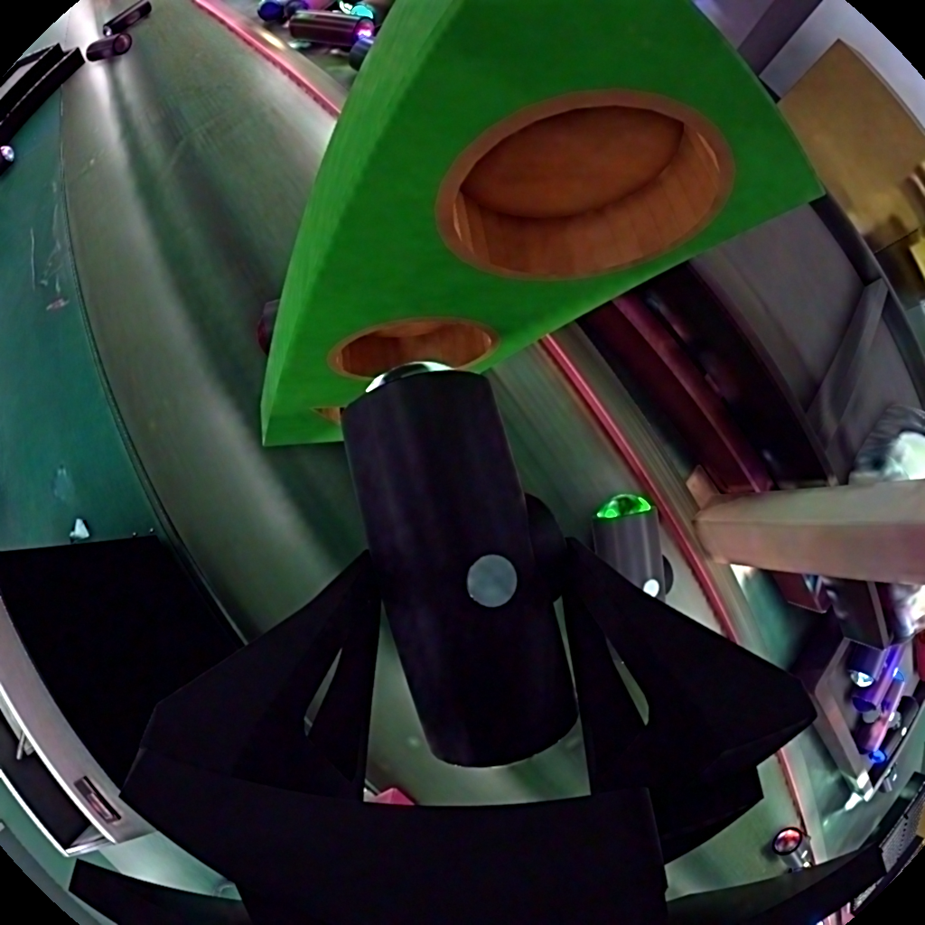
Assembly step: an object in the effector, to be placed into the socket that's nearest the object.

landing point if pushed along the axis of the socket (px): (405, 355)
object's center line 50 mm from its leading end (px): (451, 540)

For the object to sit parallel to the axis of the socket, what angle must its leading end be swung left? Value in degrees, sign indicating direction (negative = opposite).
-7
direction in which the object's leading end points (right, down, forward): [-0.26, -0.95, 0.16]

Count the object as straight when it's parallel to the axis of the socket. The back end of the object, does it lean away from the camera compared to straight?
No

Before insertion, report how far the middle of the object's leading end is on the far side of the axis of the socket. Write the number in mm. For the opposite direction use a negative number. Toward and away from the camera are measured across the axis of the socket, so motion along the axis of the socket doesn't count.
-0.2
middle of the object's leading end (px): (407, 370)
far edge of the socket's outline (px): (416, 376)
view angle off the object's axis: 67°
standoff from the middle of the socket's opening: 4.8 mm

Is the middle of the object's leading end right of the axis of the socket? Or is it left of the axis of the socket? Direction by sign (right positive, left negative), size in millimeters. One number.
-2.6

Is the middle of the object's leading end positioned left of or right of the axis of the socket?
left
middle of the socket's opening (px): (414, 354)
